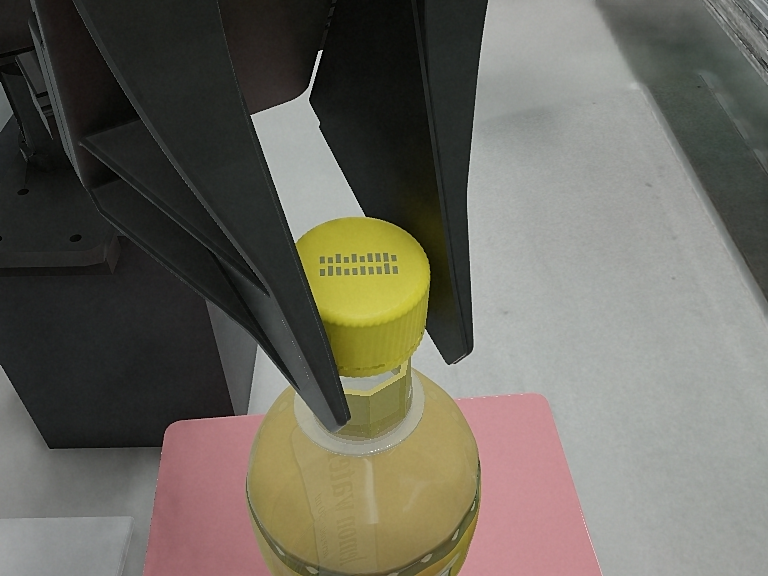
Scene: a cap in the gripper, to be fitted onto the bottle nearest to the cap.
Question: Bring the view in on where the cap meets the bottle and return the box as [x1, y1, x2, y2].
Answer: [250, 200, 460, 410]
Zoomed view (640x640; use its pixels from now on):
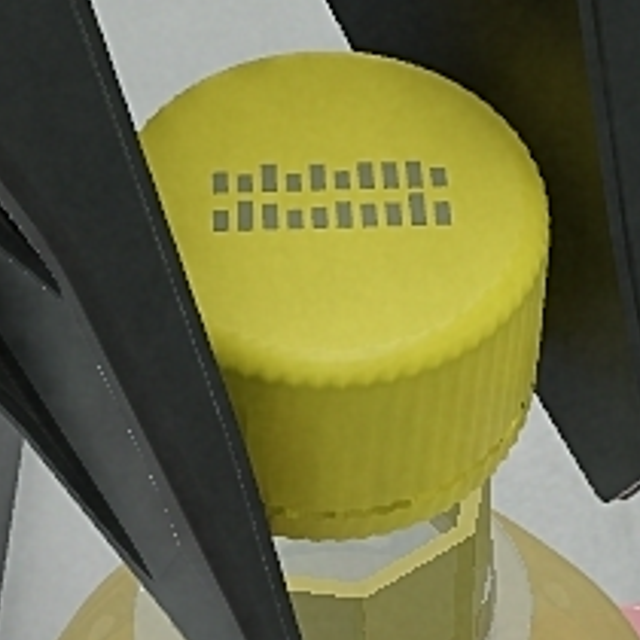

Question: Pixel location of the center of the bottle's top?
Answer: (325, 465)

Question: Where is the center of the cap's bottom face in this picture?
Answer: (326, 368)

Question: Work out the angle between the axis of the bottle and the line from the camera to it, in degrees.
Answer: 41°

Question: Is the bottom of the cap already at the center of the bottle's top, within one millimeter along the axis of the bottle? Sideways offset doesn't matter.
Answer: No

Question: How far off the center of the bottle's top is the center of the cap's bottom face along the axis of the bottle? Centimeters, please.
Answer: 0.7 cm

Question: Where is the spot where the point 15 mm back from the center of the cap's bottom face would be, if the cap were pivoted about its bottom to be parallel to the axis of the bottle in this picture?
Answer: (318, 223)

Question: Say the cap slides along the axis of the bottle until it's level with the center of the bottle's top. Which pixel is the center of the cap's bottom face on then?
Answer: (329, 425)

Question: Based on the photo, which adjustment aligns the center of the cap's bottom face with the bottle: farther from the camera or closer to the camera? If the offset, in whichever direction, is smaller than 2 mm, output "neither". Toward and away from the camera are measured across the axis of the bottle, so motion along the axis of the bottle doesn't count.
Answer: Closer

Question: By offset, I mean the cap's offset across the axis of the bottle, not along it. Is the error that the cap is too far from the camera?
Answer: Yes

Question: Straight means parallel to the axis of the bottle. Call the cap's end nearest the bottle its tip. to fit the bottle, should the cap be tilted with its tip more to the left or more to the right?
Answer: right

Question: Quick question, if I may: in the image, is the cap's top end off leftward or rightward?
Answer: It is off 2° rightward.

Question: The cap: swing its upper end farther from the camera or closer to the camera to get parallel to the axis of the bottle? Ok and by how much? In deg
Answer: Farther, 6°

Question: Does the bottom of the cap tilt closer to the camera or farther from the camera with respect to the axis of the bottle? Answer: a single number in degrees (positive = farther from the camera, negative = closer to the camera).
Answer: 6
